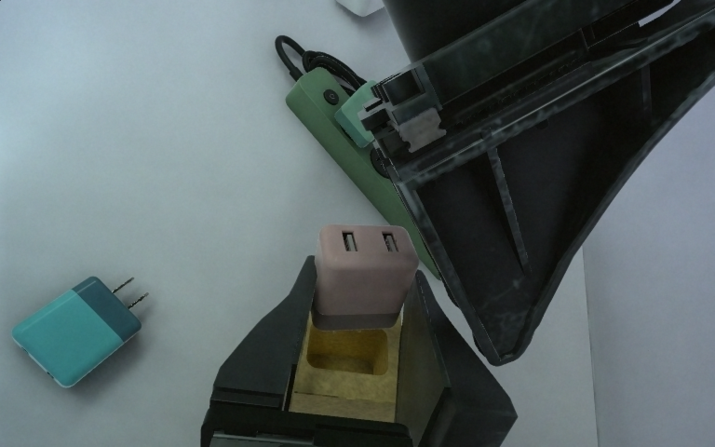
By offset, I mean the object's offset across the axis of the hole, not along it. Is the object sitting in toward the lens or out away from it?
in

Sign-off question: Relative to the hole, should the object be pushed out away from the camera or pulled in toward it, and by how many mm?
Out away from the camera, 4.0 mm

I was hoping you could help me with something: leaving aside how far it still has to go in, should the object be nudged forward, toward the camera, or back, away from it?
back

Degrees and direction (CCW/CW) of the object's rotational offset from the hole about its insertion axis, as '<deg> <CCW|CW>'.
11.4 CCW

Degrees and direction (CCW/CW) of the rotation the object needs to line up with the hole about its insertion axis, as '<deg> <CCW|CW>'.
11.4 CW

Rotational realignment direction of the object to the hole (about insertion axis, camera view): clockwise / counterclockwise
clockwise

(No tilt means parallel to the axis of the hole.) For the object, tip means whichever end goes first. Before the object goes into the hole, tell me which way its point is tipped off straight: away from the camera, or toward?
Toward

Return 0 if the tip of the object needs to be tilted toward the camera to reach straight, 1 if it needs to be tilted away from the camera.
1

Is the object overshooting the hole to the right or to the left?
left
